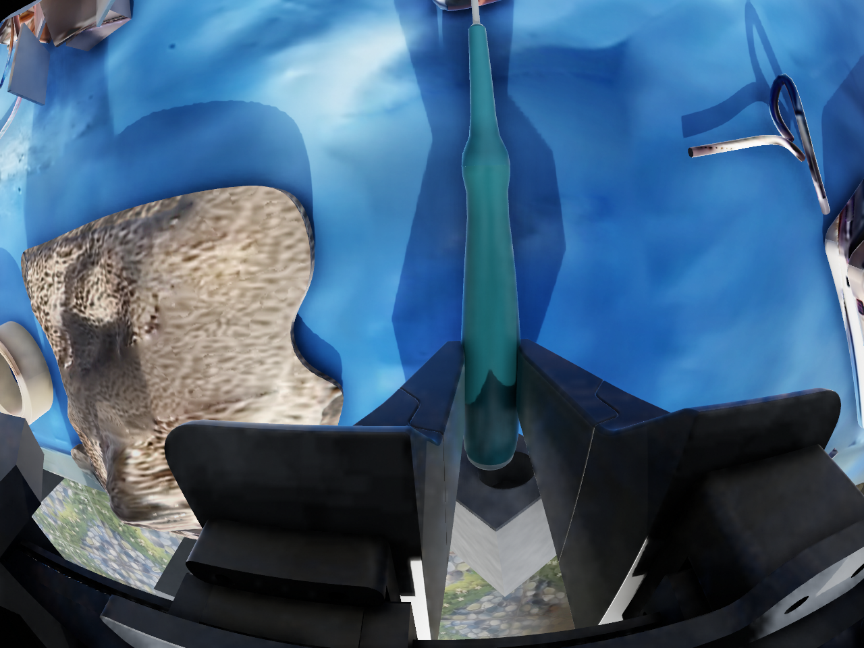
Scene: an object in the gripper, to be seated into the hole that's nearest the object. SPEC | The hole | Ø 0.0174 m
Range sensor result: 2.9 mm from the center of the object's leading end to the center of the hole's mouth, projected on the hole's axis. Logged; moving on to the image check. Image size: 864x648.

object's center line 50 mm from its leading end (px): [490, 295]
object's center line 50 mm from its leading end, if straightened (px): [464, 297]

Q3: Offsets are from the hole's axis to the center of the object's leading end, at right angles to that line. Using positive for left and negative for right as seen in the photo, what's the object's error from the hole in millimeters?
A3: +4.5 mm

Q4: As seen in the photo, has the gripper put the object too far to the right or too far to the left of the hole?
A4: It has put it too far to the left.
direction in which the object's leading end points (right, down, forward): [0.06, 0.94, 0.34]
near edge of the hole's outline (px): [509, 488]
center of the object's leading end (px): [490, 459]

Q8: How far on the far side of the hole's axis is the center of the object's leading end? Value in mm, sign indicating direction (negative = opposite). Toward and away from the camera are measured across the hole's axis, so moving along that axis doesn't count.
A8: +2.1

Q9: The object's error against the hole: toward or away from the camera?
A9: Away

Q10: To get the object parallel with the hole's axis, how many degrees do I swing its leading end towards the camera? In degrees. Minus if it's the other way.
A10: +0.8

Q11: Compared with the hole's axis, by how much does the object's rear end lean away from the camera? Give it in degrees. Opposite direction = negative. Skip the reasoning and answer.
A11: -0.8
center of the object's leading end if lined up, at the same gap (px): [505, 461]

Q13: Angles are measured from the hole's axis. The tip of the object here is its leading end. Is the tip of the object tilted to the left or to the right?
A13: The tip is tilted to the left.

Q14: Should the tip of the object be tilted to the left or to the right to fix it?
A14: The tip should be tilted to the right.
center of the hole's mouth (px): [506, 469]
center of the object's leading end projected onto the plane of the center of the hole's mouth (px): [491, 466]
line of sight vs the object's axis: 50.9°
